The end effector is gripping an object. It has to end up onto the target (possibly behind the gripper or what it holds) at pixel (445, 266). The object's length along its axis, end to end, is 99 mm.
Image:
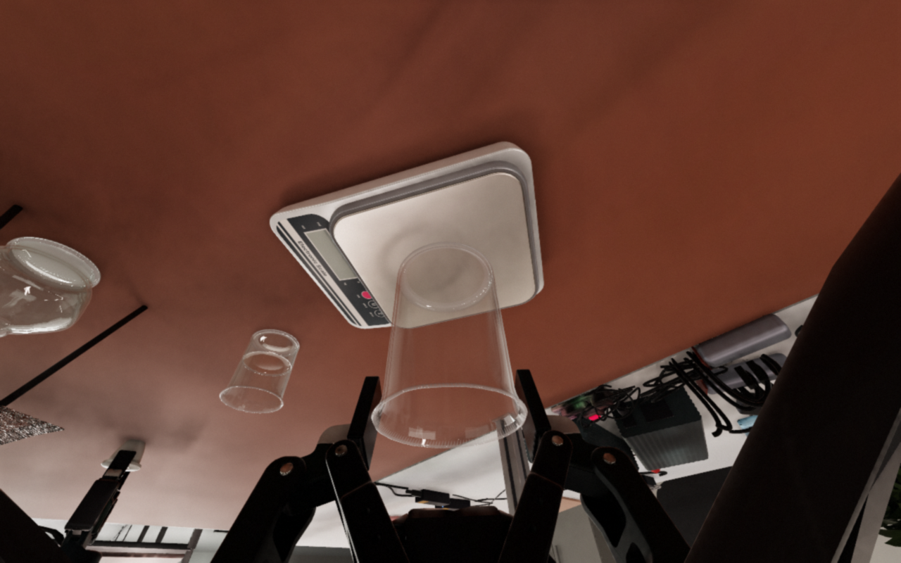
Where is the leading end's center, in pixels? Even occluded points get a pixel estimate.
(445, 277)

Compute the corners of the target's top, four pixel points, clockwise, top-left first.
(322, 222), (520, 164), (538, 300), (396, 331)

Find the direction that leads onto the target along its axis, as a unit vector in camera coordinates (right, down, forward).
[-0.05, -0.70, 0.72]

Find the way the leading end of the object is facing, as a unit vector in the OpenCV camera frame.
[-0.03, -0.71, 0.71]

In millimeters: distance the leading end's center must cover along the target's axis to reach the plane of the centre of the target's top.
30 mm

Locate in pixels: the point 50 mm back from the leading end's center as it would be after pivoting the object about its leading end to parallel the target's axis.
(449, 336)

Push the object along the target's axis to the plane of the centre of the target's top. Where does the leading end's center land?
(444, 250)

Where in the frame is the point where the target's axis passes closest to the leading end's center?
(446, 294)

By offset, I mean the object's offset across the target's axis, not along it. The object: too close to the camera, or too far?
Too close

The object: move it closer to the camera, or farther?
Farther

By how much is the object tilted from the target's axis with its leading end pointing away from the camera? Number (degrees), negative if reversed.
-1

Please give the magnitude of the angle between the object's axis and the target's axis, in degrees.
1°
